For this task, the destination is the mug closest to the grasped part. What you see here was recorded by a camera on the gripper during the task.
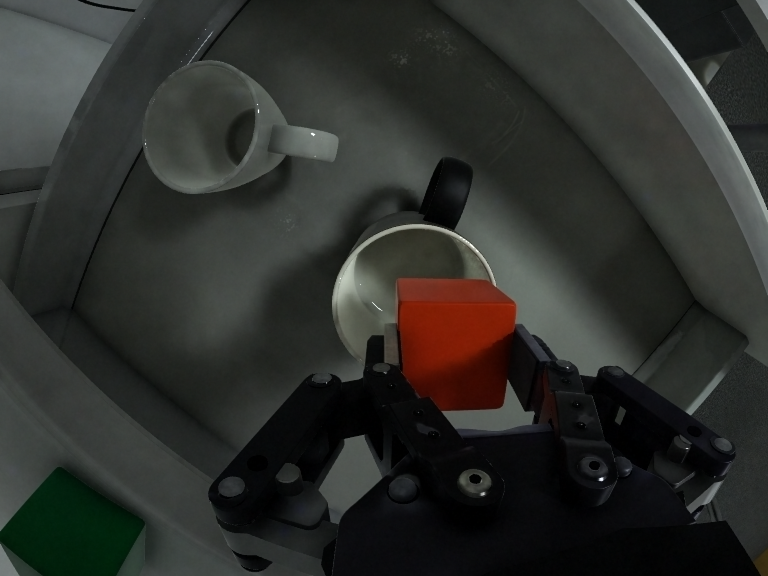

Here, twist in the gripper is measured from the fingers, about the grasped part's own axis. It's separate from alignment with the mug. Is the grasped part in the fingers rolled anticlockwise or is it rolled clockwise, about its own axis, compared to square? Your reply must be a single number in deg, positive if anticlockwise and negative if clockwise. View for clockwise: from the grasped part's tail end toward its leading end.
0

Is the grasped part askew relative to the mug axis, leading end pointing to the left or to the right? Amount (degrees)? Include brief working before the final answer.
Leading end at [440, 324]
30 mm back along its center line: [449, 344]
If it were straight, that would be at [448, 348]
The difference has a component of 1.7 px to the right
At about 2.17 px/mm, that's 1.7 / 2.17 = 0.8 mm
Its tail end leans asin(0.8 / 30) = 2° that way, so its leading end points to the left
=> Left, 2°

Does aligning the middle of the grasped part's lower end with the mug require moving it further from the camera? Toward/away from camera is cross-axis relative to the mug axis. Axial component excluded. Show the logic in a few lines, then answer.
Leading end at [440, 324], mug at [415, 308]
Gap along the axis ≈ 3.2 mm
Pushed straight in, it lands at [439, 321]
Its miss has a component of 19.0 px further from the camera
Scale that way ≈ 1.73 px/mm
Offset = 19.0 / 1.73 = 11.0 mm
=> No

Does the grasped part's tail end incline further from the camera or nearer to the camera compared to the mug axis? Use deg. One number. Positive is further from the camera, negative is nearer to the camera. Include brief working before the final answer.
If it were straight, the grasped part would be seen about 23° from end-on
It's seen about 20° from end-on
Its tail end leans 23 - 20 = 3° nearer to the camera, so its leading end points further from the camera
=> -3

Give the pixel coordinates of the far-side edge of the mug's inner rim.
[434, 375]

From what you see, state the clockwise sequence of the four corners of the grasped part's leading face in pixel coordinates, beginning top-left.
[395, 277], [487, 279], [479, 366], [393, 366]

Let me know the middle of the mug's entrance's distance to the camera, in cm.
20.3 cm

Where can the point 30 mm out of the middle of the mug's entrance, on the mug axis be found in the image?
[420, 330]

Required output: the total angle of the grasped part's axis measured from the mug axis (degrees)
4°
